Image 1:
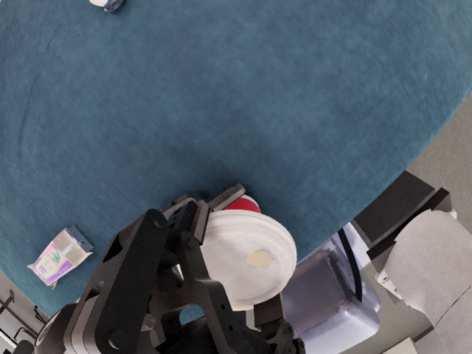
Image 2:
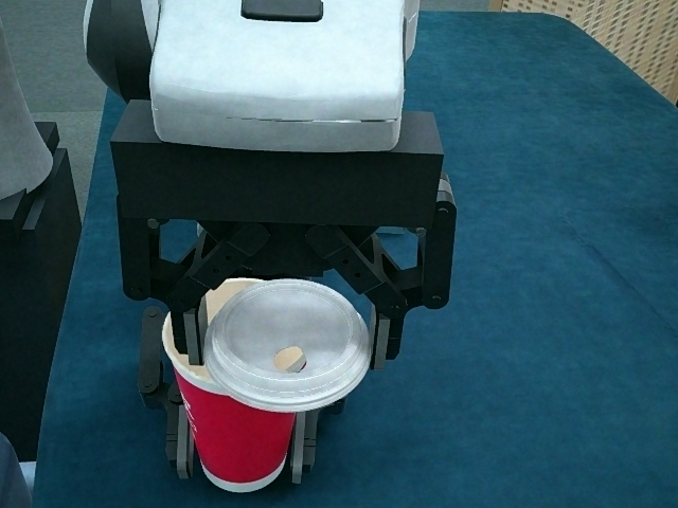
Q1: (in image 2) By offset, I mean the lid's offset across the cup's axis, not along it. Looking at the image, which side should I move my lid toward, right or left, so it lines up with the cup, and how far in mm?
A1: Left, 24 mm

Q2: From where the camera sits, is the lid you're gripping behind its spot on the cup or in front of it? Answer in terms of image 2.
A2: In front
